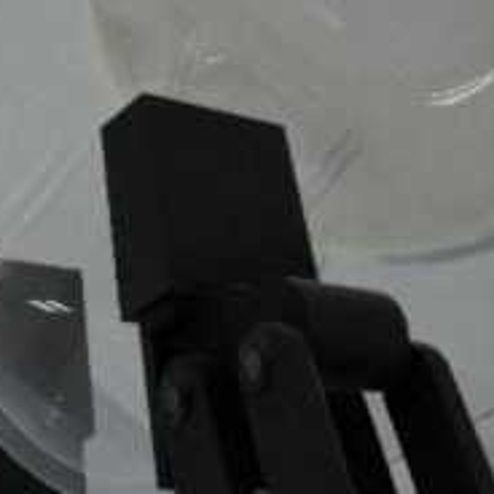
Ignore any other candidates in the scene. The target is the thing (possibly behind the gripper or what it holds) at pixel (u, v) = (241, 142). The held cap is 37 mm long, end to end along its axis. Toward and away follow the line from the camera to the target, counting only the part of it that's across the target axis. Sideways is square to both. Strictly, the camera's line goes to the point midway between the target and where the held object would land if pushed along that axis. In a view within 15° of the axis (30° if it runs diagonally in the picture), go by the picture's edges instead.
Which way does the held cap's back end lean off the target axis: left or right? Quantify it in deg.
Left, 1°
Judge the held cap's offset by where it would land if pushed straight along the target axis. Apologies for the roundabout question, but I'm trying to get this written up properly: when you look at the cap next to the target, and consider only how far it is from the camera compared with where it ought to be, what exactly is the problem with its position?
It's too far from the camera
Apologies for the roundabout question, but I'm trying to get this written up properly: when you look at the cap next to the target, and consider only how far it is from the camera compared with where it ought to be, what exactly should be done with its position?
Move it closer to the camera
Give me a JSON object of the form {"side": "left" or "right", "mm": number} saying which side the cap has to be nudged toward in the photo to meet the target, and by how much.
{"side": "right", "mm": 1}
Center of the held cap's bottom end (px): (199, 194)
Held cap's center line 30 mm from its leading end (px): (81, 367)
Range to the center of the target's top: 15.1 cm
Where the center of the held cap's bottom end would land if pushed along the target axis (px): (229, 148)
